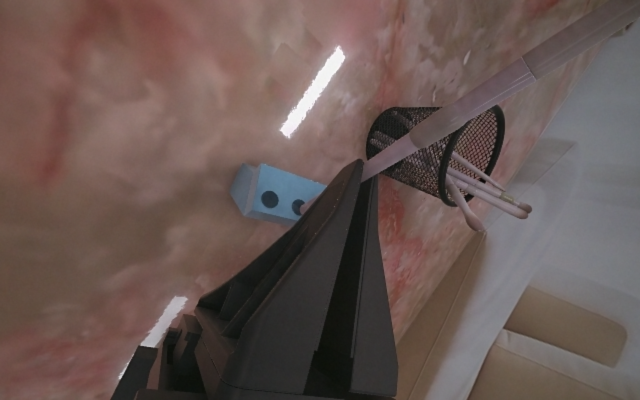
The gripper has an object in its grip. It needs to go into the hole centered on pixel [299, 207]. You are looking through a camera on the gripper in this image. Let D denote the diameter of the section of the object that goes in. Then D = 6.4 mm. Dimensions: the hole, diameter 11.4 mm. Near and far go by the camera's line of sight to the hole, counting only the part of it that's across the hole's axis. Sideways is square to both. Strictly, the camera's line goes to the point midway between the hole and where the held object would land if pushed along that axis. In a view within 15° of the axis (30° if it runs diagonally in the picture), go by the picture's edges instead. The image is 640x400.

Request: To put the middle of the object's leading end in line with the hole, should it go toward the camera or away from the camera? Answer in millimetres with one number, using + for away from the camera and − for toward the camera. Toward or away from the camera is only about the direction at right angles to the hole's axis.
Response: 7.2
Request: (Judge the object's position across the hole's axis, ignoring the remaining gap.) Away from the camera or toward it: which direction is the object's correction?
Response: Away from the camera.
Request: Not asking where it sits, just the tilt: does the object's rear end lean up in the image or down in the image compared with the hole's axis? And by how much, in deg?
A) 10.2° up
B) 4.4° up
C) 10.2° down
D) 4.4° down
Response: B
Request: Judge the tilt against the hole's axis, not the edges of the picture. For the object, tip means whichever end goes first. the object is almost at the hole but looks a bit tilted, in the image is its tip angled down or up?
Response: its tip is angled down.
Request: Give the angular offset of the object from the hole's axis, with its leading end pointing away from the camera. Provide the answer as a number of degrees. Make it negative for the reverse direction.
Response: -4.8
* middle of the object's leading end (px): x=302, y=211
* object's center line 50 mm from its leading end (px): x=358, y=175
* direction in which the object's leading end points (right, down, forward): [-0.56, 0.35, 0.75]
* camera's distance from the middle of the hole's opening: 15.1 cm
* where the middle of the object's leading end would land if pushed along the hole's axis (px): x=293, y=215
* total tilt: 6.5°
